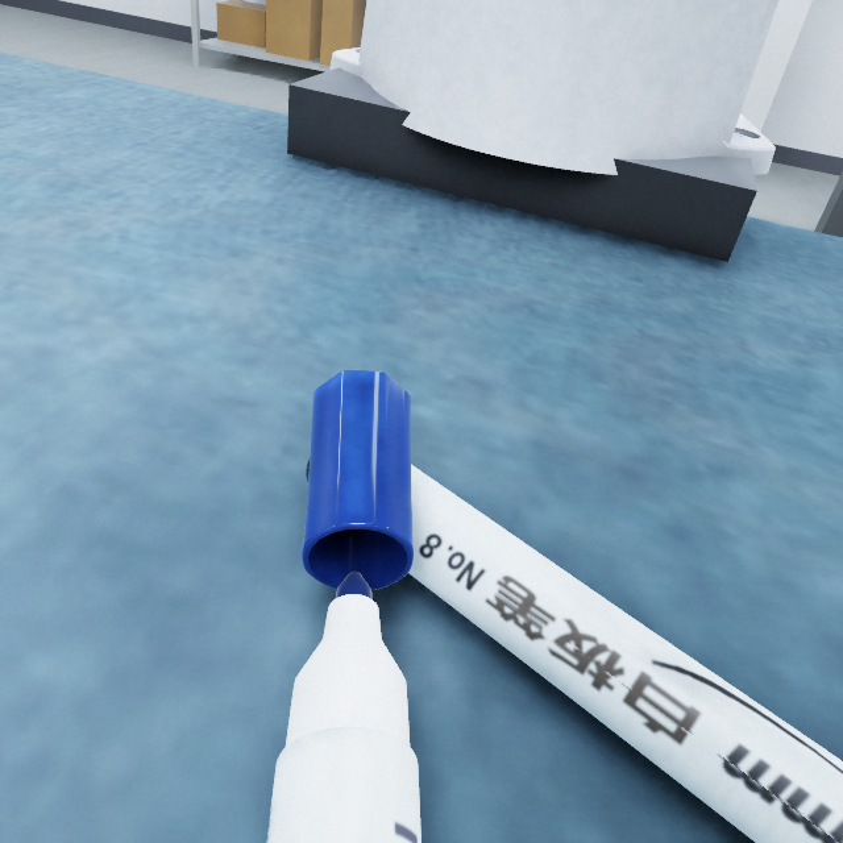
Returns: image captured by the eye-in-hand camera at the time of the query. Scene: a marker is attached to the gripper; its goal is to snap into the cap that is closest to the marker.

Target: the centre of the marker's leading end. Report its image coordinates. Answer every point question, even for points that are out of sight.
(354, 575)
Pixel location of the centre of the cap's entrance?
(358, 560)
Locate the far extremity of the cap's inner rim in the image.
(357, 588)
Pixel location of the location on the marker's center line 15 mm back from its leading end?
(351, 673)
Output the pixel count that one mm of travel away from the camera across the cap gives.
4.6
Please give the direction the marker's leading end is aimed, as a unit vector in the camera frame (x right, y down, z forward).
[-0.05, -0.58, 0.81]
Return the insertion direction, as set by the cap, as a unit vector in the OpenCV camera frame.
[-0.04, -0.68, 0.73]
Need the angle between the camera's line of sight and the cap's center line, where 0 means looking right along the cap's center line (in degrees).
54
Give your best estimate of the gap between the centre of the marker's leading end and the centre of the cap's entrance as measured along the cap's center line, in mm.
1.0
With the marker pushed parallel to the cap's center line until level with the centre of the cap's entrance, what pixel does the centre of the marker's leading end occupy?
(354, 569)
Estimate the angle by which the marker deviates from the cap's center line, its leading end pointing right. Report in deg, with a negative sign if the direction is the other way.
0
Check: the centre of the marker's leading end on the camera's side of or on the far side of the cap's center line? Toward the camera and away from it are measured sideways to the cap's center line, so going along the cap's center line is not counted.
far side
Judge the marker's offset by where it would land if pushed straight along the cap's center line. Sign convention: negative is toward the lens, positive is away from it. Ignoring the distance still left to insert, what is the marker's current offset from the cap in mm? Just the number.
2.0
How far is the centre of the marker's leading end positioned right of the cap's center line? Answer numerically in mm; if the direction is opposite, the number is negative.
-0.4
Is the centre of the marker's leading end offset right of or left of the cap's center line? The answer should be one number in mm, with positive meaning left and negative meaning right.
0.4
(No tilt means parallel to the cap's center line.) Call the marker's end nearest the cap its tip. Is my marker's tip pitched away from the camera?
Yes.
